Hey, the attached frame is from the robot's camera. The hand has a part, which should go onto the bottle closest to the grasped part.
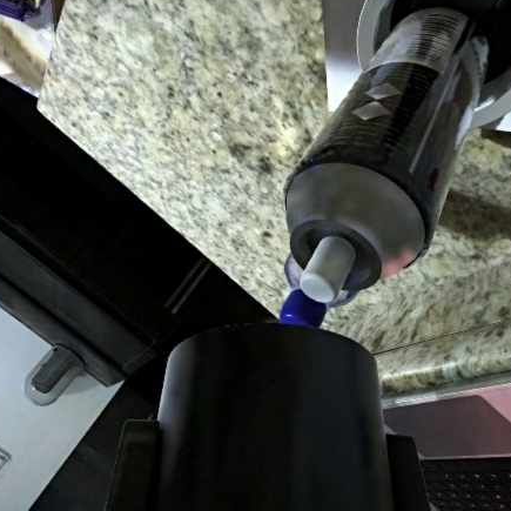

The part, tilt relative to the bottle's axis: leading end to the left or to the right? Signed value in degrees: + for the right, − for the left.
-24

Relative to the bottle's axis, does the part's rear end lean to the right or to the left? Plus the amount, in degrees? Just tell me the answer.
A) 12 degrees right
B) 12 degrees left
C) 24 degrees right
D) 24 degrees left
C

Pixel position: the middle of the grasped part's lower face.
(272, 372)

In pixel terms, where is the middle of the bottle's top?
(316, 290)

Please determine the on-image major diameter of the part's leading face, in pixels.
210

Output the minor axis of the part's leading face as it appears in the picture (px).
85

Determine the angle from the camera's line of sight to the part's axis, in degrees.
67

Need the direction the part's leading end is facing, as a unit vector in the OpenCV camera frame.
[0.01, -0.77, 0.64]

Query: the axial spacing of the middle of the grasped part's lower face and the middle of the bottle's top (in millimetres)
28.3

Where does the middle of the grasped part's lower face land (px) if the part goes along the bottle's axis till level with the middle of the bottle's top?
(315, 289)

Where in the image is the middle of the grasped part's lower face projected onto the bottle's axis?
(274, 373)
